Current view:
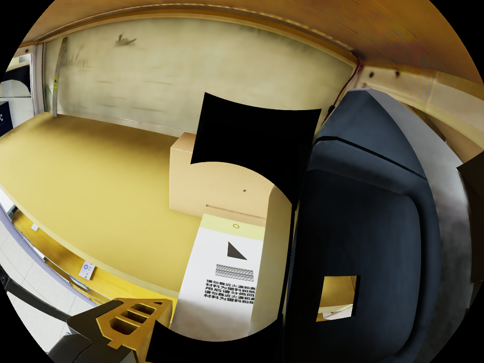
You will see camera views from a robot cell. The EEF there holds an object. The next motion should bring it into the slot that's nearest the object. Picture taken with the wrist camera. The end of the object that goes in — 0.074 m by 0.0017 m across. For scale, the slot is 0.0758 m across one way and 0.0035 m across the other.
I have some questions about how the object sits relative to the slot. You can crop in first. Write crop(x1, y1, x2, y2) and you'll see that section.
crop(150, 133, 380, 363)
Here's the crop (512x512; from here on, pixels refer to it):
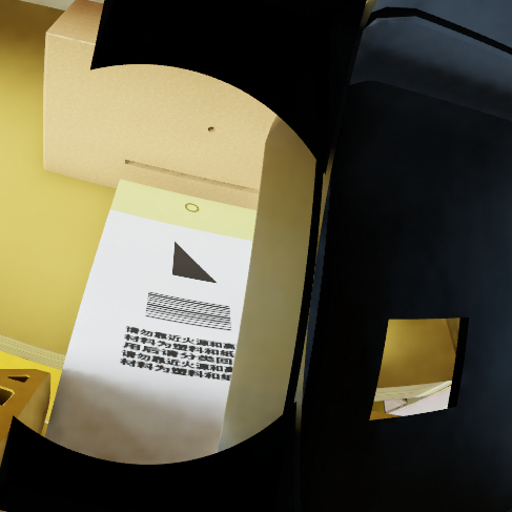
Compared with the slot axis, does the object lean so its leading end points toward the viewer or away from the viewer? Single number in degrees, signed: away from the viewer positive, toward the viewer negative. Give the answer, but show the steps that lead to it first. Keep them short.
Leading end at [192, 197]
50 mm back along its center line: [189, 268]
If it were straight, that would be at [183, 284]
The difference has a component of 13.6 px toward the viewer
At about 1.18 px/mm, that's 13.6 / 1.18 = 11.5 mm
Its tail end leans asin(11.5 / 50) = 13° that way, so its leading end points away from the viewer
So: 13
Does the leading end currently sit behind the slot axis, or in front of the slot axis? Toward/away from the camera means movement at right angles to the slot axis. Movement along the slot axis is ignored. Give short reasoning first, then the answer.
Leading end at [192, 197], slot at [194, 177]
Gap along the axis ≈ 16.0 mm
Pushed straight in, it lands at [194, 174]
Its miss has a component of 3.4 px toward the viewer
Scale that way ≈ 1.31 px/mm
Offset = 3.4 / 1.31 = 2.6 mm
So: In front
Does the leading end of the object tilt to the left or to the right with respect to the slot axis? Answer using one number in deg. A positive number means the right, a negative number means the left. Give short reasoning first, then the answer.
Leading end at [192, 197]
50 mm back along its center line: [189, 268]
If it were straight, that would be at [183, 284]
The difference has a component of 4.5 px to the right
At about 2.45 px/mm, that's 4.5 / 2.45 = 1.8 mm
Its tail end leans asin(1.8 / 50) = 2° that way, so its leading end points to the left
So: -2
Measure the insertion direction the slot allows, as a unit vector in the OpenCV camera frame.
[0.05, -0.58, 0.81]
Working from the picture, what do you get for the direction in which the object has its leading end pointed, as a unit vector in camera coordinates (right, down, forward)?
[-0.01, -0.39, 0.92]
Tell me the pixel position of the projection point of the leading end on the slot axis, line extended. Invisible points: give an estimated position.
[191, 200]
